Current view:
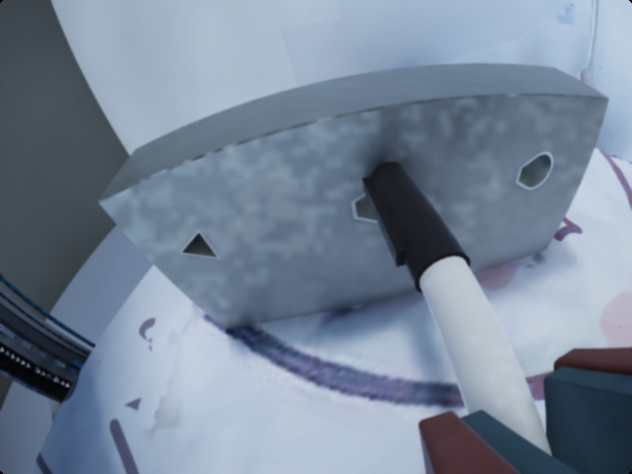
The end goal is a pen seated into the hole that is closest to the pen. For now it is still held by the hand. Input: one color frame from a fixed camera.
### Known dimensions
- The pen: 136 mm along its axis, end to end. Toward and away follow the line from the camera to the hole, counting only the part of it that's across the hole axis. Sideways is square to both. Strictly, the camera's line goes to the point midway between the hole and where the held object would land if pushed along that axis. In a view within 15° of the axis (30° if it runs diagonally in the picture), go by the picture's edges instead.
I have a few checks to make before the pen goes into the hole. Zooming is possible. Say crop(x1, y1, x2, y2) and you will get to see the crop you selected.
crop(260, 50, 580, 370)
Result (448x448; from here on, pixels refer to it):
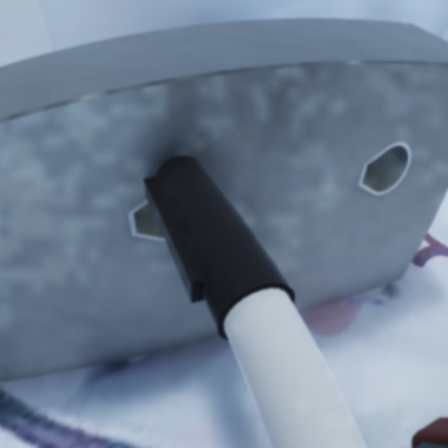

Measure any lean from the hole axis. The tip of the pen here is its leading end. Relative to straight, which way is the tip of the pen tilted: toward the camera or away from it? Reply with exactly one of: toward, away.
away

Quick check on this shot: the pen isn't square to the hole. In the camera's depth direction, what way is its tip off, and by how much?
Away from the camera, 5°

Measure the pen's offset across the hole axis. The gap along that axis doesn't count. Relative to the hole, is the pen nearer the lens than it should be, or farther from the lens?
Nearer

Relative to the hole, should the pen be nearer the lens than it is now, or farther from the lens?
Farther

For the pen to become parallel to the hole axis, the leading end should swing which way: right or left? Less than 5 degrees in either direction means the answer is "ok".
ok

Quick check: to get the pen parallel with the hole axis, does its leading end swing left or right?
right

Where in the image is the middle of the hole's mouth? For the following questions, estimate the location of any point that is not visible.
(173, 214)

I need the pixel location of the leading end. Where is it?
(173, 178)

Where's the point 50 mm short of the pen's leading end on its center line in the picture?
(301, 431)

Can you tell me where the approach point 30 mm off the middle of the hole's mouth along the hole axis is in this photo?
(221, 335)

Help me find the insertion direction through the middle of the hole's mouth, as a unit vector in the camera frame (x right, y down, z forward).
[-0.10, -0.73, 0.68]

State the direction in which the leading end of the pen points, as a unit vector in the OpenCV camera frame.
[-0.10, -0.66, 0.75]

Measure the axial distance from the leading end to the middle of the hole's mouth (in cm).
0.19 cm

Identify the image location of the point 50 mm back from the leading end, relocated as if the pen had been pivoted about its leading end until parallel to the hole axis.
(283, 446)

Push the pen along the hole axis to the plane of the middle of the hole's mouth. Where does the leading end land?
(170, 172)
